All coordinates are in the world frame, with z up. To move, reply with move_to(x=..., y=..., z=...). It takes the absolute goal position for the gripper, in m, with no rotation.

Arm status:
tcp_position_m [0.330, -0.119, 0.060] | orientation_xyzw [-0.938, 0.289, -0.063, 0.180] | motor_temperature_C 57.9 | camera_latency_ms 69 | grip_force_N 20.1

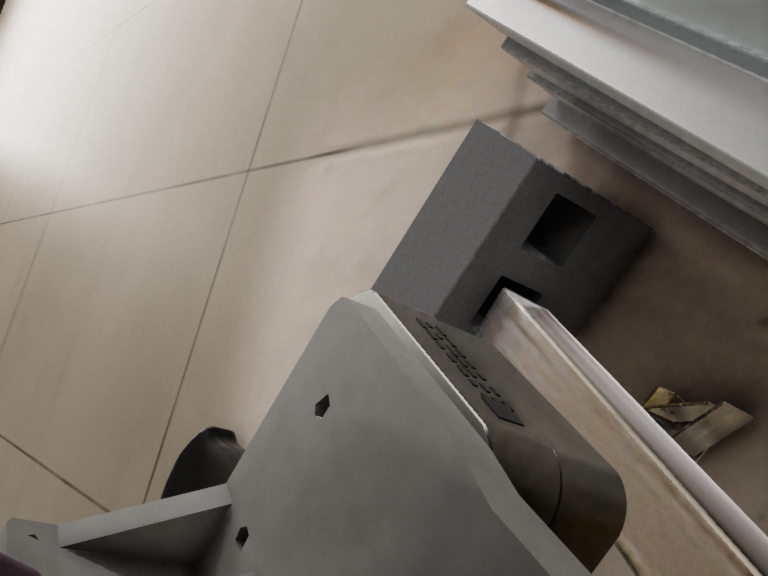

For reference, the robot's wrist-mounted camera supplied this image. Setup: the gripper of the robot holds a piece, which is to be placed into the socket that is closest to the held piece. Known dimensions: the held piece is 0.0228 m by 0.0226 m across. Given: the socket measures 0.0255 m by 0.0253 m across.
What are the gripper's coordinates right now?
[0.330, -0.119, 0.060]
